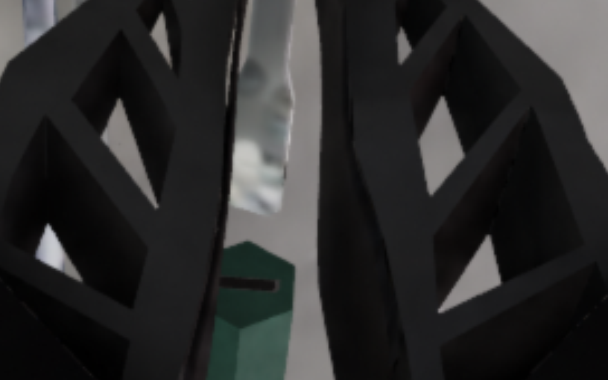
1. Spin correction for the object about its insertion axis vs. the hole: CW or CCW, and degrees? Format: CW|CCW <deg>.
CCW 17
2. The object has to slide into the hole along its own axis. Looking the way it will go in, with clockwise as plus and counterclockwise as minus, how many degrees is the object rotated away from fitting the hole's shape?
+17°
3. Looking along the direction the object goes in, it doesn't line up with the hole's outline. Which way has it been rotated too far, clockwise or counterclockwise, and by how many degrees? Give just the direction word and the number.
clockwise 17
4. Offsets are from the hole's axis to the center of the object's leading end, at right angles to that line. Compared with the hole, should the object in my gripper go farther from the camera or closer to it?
It should go farther from the camera.
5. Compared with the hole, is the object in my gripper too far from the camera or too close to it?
It's too close to the camera.
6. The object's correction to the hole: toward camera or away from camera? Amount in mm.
Away from camera, 4.0 mm.
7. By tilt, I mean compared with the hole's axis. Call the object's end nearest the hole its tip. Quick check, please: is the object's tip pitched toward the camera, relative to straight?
Yes
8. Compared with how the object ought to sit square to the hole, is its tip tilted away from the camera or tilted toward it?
Toward it
